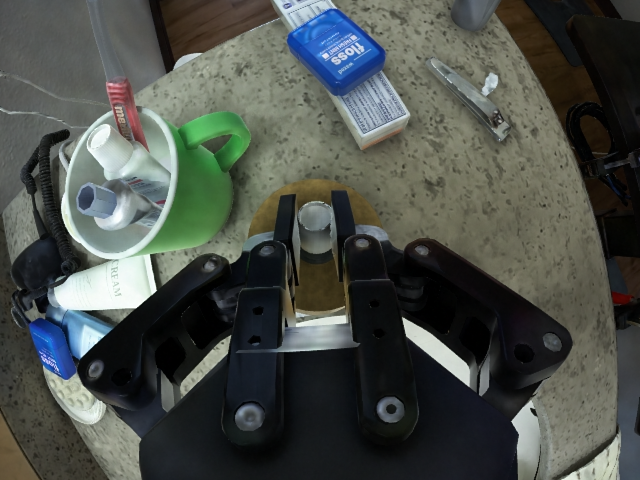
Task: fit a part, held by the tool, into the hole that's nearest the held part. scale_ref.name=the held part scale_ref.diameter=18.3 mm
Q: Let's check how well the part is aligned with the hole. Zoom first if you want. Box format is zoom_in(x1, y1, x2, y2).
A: zoom_in(280, 170, 380, 270)
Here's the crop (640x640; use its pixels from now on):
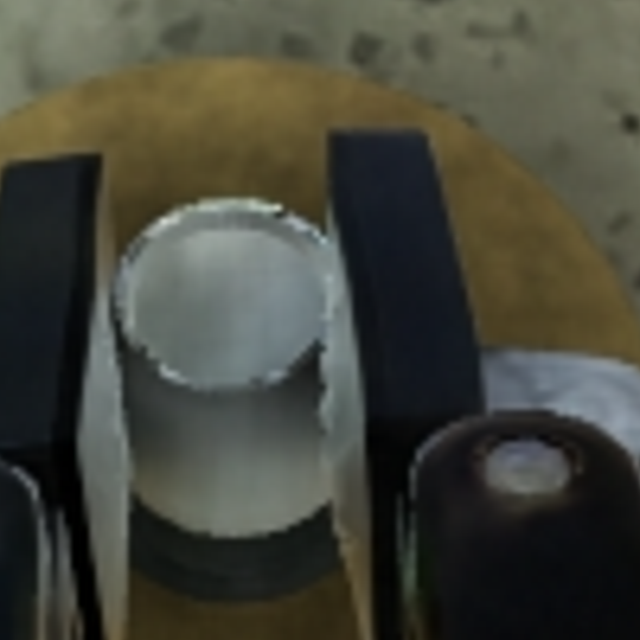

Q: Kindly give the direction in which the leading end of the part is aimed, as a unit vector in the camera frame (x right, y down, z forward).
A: [0.04, 0.44, 0.89]

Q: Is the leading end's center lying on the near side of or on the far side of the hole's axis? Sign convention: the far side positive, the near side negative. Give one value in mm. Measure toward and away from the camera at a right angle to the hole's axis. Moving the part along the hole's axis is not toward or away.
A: -1

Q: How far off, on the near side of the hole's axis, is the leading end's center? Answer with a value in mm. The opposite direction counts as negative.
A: 1

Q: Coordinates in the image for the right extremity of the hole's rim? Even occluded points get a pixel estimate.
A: [362, 466]

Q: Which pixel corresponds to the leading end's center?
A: [238, 427]

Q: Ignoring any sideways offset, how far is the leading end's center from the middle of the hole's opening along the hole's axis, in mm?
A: 9 mm

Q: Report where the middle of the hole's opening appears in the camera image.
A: [235, 452]

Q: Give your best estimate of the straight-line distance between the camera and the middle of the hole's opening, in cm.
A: 15.5 cm

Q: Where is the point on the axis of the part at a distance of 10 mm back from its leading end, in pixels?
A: [232, 361]

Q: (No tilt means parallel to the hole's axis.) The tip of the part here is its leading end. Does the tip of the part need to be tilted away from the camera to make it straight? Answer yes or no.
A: yes

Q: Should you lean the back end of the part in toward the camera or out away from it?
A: toward

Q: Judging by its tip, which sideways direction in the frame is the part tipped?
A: Right

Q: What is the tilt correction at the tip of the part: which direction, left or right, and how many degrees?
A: Left, 5°

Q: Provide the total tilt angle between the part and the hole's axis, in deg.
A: 10
